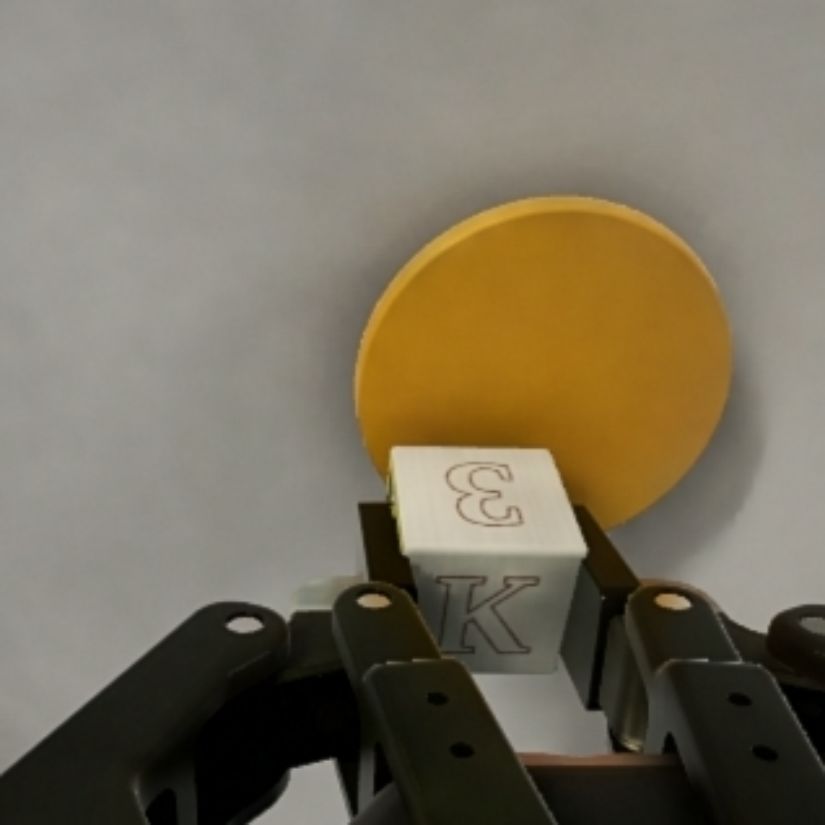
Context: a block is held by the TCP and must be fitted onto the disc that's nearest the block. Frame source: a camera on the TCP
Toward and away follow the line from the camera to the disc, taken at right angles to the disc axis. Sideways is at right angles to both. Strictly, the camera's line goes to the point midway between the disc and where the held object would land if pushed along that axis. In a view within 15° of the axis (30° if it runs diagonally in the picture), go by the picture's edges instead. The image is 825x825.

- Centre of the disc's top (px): [543, 397]
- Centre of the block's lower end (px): [460, 508]
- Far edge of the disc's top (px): [582, 541]
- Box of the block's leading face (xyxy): [379, 443, 550, 566]
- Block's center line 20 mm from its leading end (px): [475, 576]
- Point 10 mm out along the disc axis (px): [553, 422]
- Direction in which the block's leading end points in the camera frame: [-0.02, -0.60, 0.80]
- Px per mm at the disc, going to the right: 5.4
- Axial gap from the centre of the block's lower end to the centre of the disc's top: 0.72 cm
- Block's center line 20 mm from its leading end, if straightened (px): [474, 570]
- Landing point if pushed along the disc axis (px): [456, 489]
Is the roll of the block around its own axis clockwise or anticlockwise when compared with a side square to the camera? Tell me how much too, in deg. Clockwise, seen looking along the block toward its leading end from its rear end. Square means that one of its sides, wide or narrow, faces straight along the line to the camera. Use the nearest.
17 degrees clockwise
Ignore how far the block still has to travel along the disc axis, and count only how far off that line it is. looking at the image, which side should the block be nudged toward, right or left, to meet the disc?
right
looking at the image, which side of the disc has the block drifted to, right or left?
left
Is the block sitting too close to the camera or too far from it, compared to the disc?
Too far
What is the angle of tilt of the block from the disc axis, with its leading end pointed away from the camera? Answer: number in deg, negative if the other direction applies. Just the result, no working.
-5
